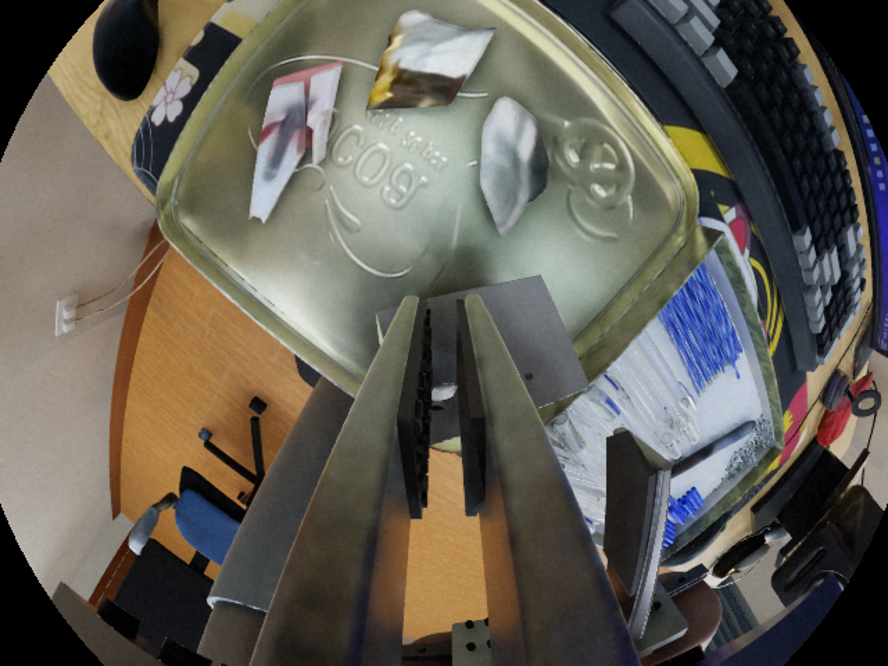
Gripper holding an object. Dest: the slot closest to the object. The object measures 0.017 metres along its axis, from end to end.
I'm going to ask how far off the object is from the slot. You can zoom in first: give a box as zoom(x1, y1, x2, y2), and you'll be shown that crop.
zoom(350, 340, 490, 480)
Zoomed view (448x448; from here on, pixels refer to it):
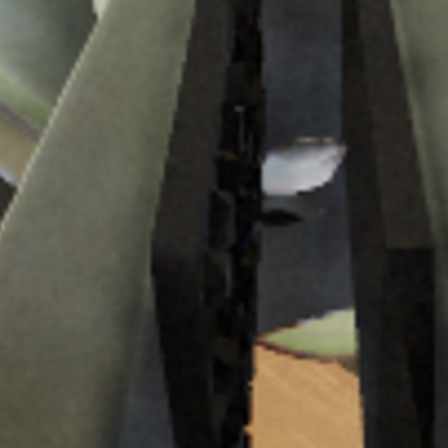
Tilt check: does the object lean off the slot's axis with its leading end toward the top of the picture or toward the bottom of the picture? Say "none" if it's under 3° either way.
none
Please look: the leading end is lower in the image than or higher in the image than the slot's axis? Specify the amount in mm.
higher, 1.8 mm
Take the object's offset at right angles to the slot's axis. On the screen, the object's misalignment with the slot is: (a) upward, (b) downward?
(a) upward
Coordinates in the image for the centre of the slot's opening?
(282, 209)
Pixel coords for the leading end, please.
(287, 185)
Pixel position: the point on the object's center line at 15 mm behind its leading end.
(307, 151)
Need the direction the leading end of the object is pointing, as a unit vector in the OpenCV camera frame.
[-0.12, 0.37, 0.92]
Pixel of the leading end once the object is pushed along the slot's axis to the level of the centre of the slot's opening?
(282, 192)
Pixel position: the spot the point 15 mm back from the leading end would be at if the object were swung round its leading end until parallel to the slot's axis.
(310, 152)
